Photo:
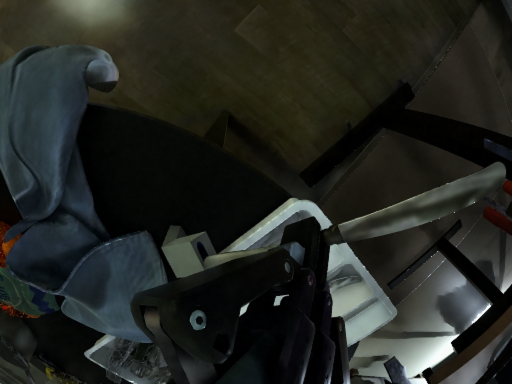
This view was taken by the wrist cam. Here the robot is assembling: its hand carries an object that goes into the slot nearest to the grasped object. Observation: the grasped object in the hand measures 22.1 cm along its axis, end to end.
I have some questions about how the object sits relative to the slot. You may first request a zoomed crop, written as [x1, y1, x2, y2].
[140, 230, 240, 330]
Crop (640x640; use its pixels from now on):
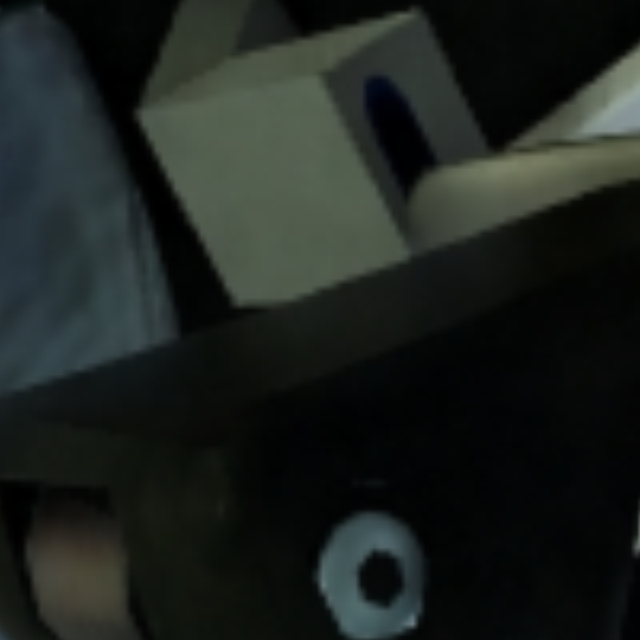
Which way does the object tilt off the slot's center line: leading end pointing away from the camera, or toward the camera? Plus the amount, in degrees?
2 degrees toward
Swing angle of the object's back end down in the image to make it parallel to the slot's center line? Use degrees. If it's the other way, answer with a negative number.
4
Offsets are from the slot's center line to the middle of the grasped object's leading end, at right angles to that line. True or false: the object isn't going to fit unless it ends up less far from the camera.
False
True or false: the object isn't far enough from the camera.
True
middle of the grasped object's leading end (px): (423,246)
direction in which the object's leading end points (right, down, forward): [-0.77, 0.34, 0.54]
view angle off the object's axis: 41 degrees
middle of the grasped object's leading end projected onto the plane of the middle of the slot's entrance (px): (398,248)
